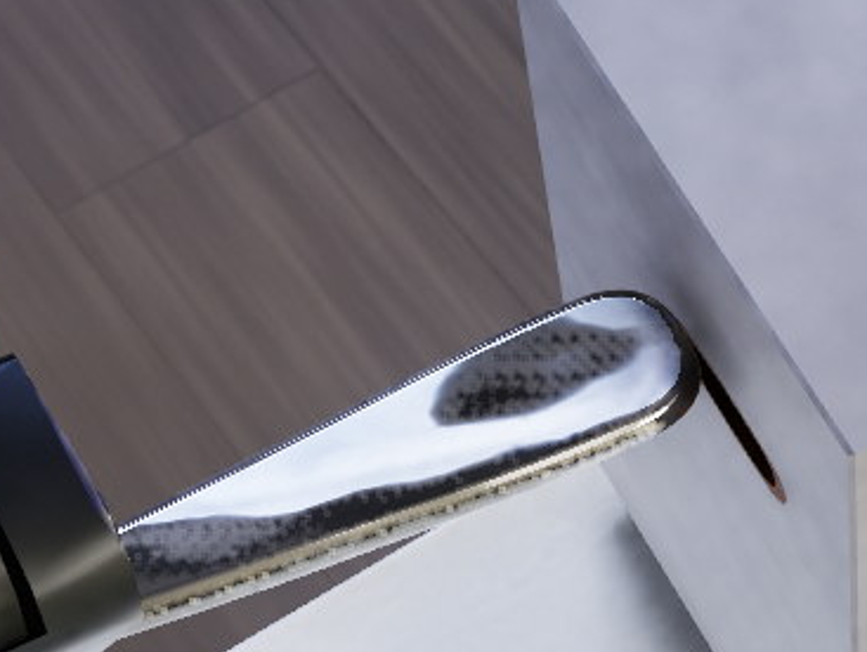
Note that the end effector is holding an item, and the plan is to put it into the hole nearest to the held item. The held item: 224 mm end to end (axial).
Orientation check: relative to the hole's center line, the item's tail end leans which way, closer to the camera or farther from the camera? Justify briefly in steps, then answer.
If it were straight, the item would be seen about 78° from end-on
It's seen about 76° from end-on
Its tail end leans 78 - 76 = 2° closer to the camera, so its leading end points farther from the camera
Answer: Closer
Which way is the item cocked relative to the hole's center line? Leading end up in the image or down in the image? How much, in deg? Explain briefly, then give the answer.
Leading end at (686, 335)
50 mm back along its center line: (270, 519)
If it were straight, that would be at (276, 535)
The difference has a component of 17.1 px up in the image
At about 9.33 px/mm, that's 17.1 / 9.33 = 1.8 mm
Its tail end leans asin(1.8 / 50) = 2° that way, so its leading end points down in the image
Answer: Down, 2°
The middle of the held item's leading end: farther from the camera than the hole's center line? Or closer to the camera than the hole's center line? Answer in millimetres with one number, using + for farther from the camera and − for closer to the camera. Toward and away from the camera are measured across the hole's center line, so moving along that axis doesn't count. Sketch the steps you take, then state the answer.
Leading end at (686, 335), hole at (729, 410)
Gap along the axis ≈ 1.1 mm
Pushed straight in, it lands at (694, 330)
Its miss has a component of 5.0 px closer to the camera
Scale that way ≈ 1.88 px/mm
Offset = 5.0 / 1.88 = 2.7 mm
Answer: -2.7
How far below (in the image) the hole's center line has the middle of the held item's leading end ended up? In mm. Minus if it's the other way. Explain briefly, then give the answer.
Leading end at (686, 335), hole at (729, 410)
Gap along the axis ≈ 1.1 mm
Pushed straight in, it lands at (694, 330)
Its miss has a component of 87.0 px up in the image
Scale that way ≈ 9.1 px/mm
Offset = 87.0 / 9.1 = 9.6 mm
Answer: -9.6
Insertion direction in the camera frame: [0.89, -0.43, 0.15]
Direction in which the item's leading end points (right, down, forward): [0.90, -0.39, 0.18]
